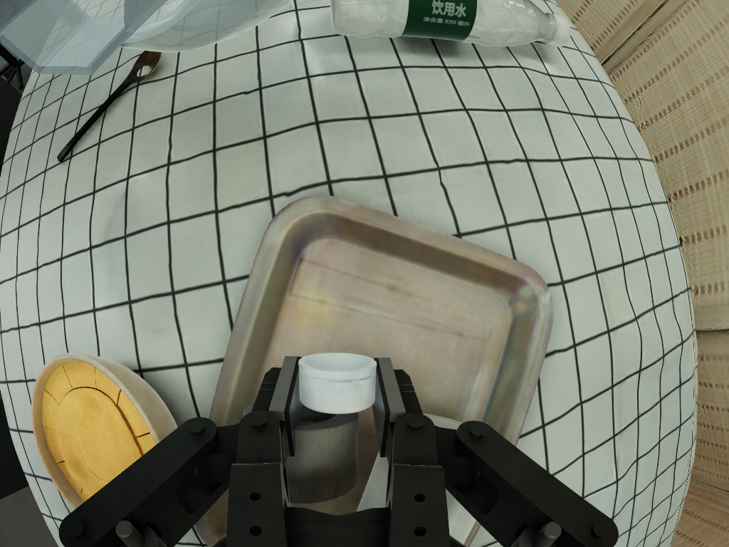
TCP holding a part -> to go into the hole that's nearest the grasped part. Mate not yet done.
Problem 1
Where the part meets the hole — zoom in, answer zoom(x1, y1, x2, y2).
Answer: zoom(190, 230, 490, 530)
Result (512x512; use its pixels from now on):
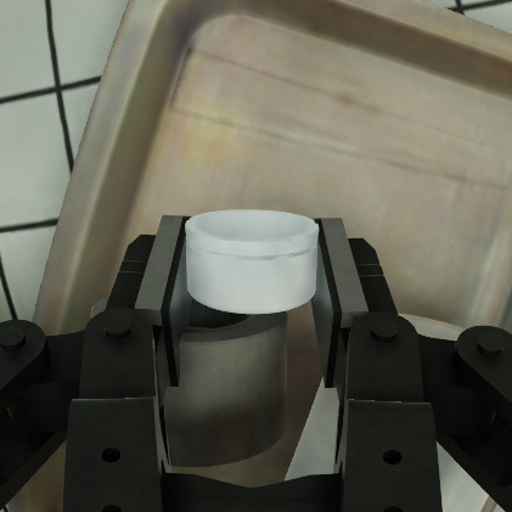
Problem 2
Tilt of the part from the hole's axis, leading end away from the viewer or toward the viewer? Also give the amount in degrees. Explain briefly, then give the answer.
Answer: If it were straight, the part would be seen about 75° from end-on
It's seen about 69° from end-on
Its rear end leans 75 - 69 = 6° toward the viewer, so its leading end points away from the viewer
Answer: 6° away
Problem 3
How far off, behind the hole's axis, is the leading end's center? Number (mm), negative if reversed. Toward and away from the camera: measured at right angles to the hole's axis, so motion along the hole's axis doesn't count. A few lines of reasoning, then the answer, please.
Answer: Leading end at (251, 290), hole at (189, 309)
Gap along the axis ≈ 7.4 mm
Pushed straight in, it lands at (251, 320)
Its miss has a component of 9.7 px toward the viewer
Scale that way ≈ 1.19 px/mm
Offset = 9.7 / 1.19 = 8.2 mm
Answer: -8.2
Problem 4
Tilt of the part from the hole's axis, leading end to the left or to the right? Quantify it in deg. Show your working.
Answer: Leading end at (251, 290)
10 mm back along its center line: (251, 251)
If it were straight, that would be at (251, 250)
The difference has a component of 0.3 px to the left
At about 4.29 px/mm, that's 0.3 / 4.29 = 0.1 mm
Its rear end leans asin(0.1 / 10) = 1° that way, so its leading end points to the right
Answer: 1° right
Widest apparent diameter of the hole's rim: 125 px
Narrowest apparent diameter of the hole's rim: 36 px
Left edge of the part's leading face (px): (187, 290)
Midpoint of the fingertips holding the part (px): (251, 263)
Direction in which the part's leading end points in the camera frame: [-0.03, 1.00, -0.03]
